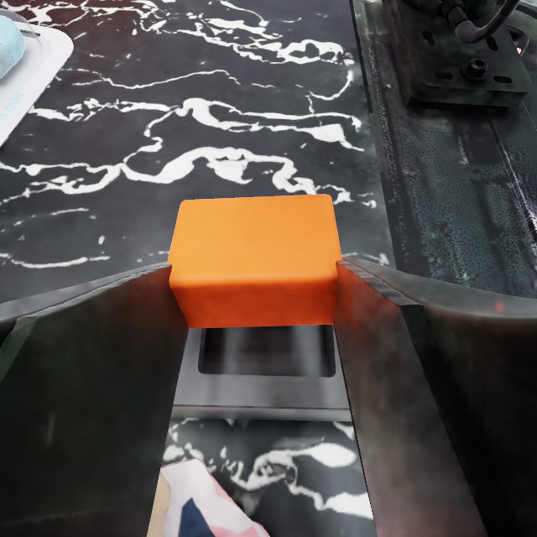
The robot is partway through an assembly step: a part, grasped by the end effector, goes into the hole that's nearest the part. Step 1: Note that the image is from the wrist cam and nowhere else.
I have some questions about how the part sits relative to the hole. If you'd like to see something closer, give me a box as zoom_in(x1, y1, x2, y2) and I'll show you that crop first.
zoom_in(150, 200, 400, 450)
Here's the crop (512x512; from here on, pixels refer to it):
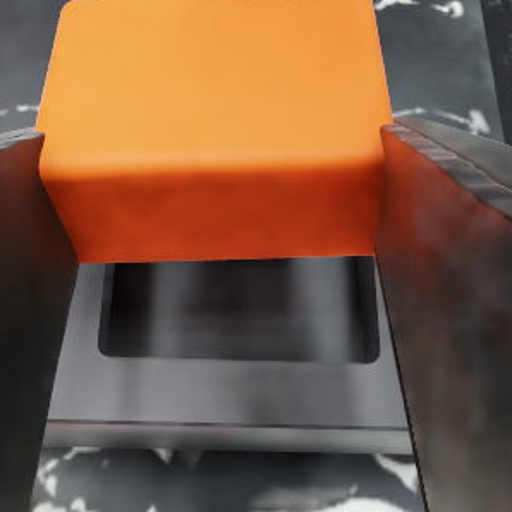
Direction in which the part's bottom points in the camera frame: [0.05, 0.65, 0.76]
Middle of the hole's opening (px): (241, 261)
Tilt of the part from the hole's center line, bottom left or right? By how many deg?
7.4° right
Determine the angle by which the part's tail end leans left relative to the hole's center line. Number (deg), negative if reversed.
+7.4
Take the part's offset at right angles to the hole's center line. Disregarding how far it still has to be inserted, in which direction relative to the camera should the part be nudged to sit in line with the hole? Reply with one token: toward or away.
toward
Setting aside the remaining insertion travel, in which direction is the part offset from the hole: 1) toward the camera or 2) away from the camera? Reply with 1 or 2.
2
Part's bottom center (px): (224, 173)
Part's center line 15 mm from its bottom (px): (216, 104)
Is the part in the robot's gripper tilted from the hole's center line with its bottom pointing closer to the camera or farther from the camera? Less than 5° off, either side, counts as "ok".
Closer
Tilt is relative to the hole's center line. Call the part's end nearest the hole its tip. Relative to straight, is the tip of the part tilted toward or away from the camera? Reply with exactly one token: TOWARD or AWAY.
TOWARD
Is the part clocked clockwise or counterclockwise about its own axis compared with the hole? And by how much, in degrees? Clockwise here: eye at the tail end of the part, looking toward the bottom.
0.8° counterclockwise
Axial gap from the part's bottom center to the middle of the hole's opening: 20 mm
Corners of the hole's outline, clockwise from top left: (115, 169), (368, 178), (381, 364), (96, 356)
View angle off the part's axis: 38.4°
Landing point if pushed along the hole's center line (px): (219, 226)
